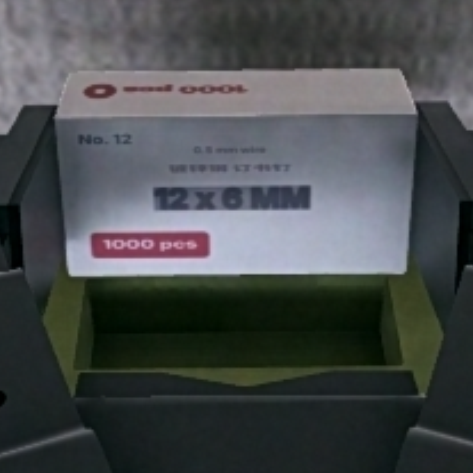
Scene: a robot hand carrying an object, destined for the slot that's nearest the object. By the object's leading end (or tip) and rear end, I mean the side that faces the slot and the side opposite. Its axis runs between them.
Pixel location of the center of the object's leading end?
(236, 246)

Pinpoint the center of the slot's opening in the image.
(237, 320)

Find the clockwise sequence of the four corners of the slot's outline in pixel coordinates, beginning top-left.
(85, 278), (386, 274), (404, 365), (72, 370)

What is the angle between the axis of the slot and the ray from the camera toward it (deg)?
36

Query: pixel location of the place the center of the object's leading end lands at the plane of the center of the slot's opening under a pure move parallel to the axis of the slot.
(237, 344)

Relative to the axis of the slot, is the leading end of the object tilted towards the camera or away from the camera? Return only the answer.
towards

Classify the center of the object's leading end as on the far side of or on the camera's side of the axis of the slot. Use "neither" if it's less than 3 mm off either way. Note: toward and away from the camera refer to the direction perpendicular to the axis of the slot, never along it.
camera's side

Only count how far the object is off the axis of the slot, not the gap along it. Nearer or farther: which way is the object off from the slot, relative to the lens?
Nearer
